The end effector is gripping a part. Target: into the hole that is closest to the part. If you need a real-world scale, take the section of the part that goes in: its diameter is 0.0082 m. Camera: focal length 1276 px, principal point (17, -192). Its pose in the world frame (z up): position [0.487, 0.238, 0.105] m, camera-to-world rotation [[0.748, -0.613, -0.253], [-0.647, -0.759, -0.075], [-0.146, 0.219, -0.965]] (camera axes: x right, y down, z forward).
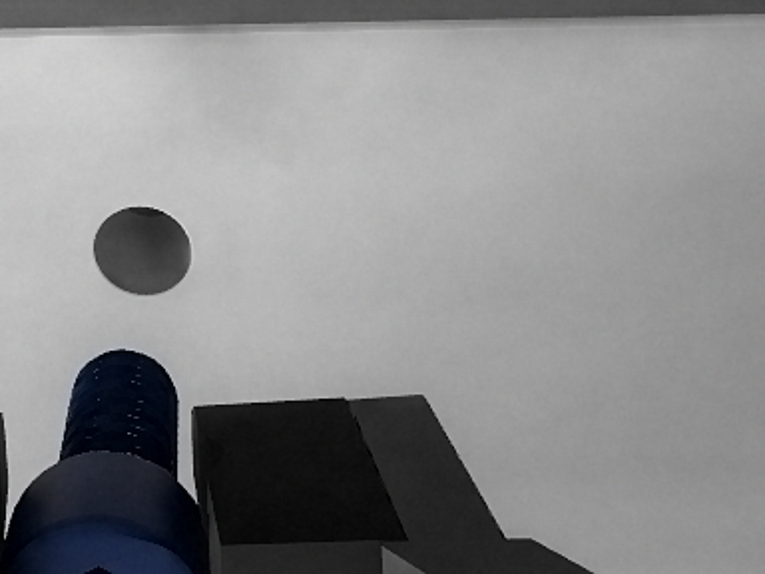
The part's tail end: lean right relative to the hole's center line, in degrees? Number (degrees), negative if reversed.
0
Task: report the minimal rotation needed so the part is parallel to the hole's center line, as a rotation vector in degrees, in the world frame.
[9, -9, 0]
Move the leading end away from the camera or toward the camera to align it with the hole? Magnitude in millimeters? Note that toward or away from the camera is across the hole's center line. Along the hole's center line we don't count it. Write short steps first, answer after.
Leading end at (124, 399), hole at (142, 251)
Gap along the axis ≈ 21.7 mm
Pushed straight in, it lands at (139, 245)
Its miss has a component of 5.6 px toward the camera
Scale that way ≈ 9.52 px/mm
Offset = 5.6 / 9.52 = 0.6 mm
Final answer: Away, 0.6 mm
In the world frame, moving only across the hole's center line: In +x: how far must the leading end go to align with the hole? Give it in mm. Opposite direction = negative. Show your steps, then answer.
Move right ≈ 0.3 mm, along [0.71, -0.70, 0.00]
Move away from the camera ≈ 0.6 mm, along [-0.70, -0.71, 0.00]
x: 0.3 × 0.71 + 0.6 × -0.7 = -0.2 mm
Final answer: -0.2
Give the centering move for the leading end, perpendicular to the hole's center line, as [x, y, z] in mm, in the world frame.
[-0.2, -0.6, 0.0]
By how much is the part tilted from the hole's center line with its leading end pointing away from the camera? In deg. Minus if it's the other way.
12
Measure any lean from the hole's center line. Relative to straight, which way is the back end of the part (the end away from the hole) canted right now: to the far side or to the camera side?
Camera side
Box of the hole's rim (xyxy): [94, 207, 190, 294]
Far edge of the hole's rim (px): (138, 294)
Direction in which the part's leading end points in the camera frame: [0.13, -0.01, 0.99]
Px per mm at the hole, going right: 10.7
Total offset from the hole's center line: 0.7 mm
